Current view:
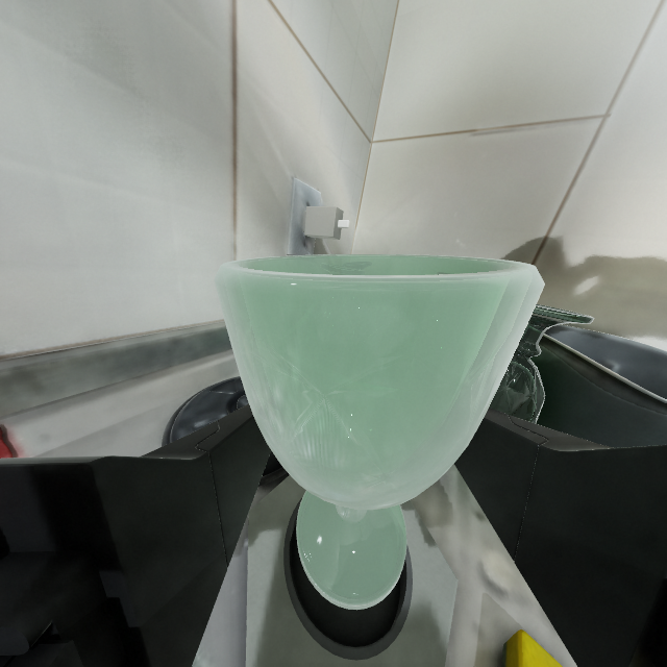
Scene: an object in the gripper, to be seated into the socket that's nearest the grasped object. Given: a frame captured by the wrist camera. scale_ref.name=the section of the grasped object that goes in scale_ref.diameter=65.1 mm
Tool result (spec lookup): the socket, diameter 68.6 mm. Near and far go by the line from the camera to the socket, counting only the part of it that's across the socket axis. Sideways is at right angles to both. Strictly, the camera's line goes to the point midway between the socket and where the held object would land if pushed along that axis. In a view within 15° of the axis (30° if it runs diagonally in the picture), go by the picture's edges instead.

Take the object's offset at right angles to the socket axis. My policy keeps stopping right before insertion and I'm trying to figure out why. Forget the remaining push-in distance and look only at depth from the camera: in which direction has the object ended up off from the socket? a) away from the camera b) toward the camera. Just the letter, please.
a
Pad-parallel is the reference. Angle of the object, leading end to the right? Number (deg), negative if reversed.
0
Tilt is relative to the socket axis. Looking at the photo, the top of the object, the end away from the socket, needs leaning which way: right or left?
right
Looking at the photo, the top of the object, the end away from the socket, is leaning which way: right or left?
left
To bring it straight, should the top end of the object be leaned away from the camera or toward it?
Lean it 7 degrees away from the camera.
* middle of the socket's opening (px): [348, 543]
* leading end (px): [350, 522]
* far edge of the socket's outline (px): [365, 489]
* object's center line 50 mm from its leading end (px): [353, 470]
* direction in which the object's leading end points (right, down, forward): [0.01, 0.92, 0.40]
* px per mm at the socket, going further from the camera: 2.0
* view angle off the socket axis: 26°
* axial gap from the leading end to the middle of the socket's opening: 6.6 mm
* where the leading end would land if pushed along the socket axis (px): [348, 528]
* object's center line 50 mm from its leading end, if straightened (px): [368, 466]
